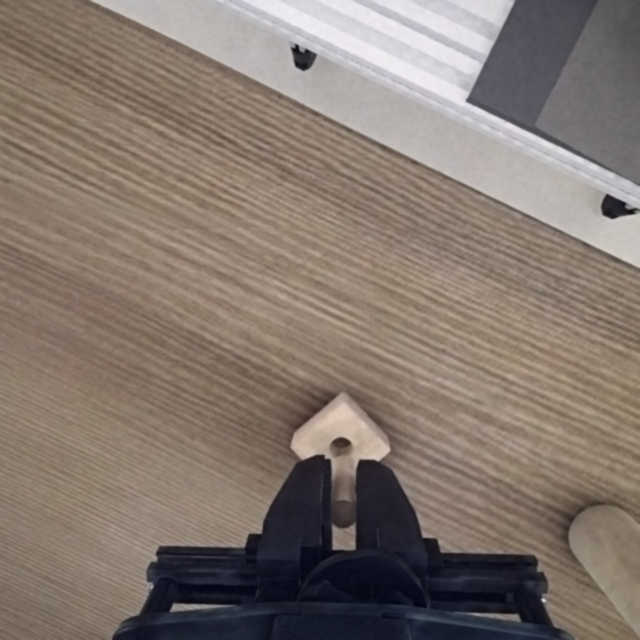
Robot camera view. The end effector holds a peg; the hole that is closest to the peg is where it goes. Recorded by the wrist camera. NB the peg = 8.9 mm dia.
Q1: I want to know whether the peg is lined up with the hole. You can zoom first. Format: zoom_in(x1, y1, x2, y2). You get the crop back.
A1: zoom_in(290, 430, 400, 540)
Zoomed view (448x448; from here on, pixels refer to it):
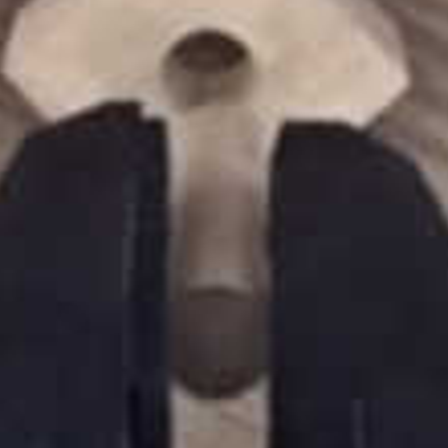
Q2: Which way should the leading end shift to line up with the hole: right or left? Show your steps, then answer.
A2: Leading end at (223, 144), hole at (208, 78)
Gap along the axis ≈ 9.1 mm
Pushed straight in, it lands at (223, 108)
Its miss has a component of 14.8 px right
Scale that way ≈ 9.89 px/mm
Offset = 14.8 / 9.89 = 1.5 mm
=> Left
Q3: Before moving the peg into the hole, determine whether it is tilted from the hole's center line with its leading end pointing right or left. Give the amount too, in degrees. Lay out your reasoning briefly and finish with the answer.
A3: Leading end at (223, 144)
30 mm back along its center line: (219, 260)
If it were straight, that would be at (224, 291)
The difference has a component of 4.8 px left
At about 12.18 px/mm, that's 4.8 / 12.18 = 0.4 mm
Its back end leans asin(0.4 / 30) = 1° that way, so its leading end points right
=> Right, 1°
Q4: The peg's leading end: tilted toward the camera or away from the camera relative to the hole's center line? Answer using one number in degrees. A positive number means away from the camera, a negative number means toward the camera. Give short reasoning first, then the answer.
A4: Leading end at (223, 144)
30 mm back along its center line: (219, 260)
If it were straight, that would be at (224, 291)
The difference has a component of 29.9 px toward the camera
At about 11.58 px/mm, that's 29.9 / 11.58 = 2.6 mm
Its back end leans asin(2.6 / 30) = 5° that way, so its leading end points away from the camera
=> 5
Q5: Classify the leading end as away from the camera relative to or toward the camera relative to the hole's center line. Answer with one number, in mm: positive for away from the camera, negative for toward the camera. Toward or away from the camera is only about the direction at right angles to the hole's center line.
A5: 3.1
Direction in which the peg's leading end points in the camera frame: [0.06, -0.03, 1.00]
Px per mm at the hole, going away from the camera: 9.5
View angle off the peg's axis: 18°
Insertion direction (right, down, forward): [0.05, -0.12, 0.99]
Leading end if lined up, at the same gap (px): (208, 113)
